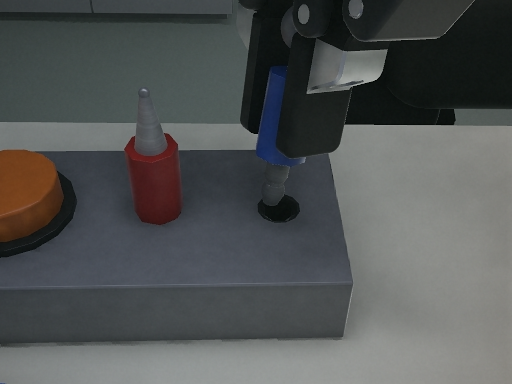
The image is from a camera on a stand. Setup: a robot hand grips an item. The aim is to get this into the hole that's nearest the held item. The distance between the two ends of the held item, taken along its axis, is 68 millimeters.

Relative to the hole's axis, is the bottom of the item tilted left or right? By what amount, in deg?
8° left

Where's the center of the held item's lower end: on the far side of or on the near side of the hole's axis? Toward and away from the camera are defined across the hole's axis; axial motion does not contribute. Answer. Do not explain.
near side

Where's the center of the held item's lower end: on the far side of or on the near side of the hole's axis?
near side

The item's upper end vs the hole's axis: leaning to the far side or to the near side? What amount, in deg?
15° to the far side

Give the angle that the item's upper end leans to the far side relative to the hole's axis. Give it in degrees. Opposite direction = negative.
15

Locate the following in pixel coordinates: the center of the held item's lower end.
[270, 202]

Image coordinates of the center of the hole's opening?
[278, 207]

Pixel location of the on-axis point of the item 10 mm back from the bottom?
[275, 177]

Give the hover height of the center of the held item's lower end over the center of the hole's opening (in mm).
6.7

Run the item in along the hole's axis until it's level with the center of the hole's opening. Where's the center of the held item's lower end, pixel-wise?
[269, 217]

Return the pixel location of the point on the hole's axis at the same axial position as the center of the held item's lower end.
[279, 193]

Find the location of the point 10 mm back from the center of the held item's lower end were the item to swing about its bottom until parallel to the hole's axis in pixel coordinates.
[271, 180]
